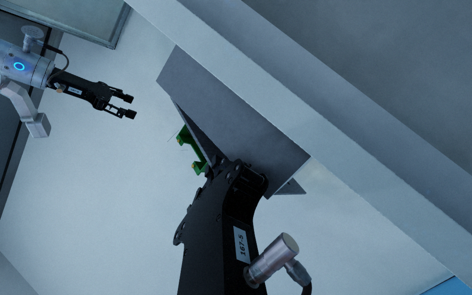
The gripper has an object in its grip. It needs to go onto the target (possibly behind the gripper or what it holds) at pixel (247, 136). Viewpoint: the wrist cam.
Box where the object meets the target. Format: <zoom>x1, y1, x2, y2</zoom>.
<zoom>70, 20, 330, 280</zoom>
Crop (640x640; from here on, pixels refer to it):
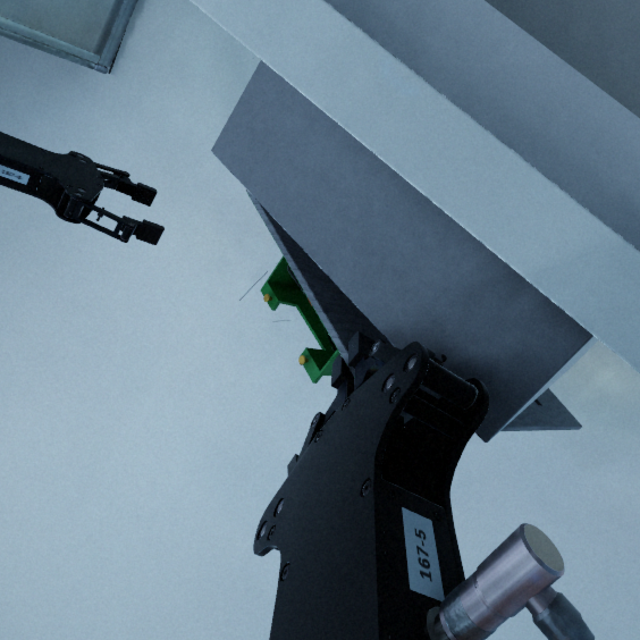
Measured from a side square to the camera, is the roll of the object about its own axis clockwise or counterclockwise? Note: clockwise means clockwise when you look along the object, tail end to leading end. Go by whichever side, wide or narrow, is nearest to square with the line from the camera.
Counterclockwise
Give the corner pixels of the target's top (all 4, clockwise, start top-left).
(208, 149), (418, 228), (571, 368), (485, 446)
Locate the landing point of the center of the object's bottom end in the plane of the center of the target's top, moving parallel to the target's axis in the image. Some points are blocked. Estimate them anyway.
(450, 302)
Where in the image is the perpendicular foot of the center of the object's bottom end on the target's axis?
(421, 305)
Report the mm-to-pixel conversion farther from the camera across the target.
0.3
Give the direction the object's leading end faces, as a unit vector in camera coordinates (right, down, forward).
[0.61, -0.72, -0.31]
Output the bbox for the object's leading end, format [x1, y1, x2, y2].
[248, 185, 583, 427]
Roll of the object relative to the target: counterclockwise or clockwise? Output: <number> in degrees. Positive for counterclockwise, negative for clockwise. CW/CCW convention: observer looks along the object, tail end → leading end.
+17
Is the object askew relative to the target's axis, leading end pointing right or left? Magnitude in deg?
Right, 1 deg
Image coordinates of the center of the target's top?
(436, 287)
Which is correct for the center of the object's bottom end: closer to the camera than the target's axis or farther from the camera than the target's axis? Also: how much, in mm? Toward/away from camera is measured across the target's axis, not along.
Can't tell exactly from this view: probably between 9.0 mm closer and 5.0 mm farther. A closer look or another angle would help.
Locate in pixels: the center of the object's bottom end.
(435, 320)
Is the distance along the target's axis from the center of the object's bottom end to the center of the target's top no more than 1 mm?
No
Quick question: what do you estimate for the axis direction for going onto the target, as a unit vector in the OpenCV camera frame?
[0.60, -0.74, -0.31]
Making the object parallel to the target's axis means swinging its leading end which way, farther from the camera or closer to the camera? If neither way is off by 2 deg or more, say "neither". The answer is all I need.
neither
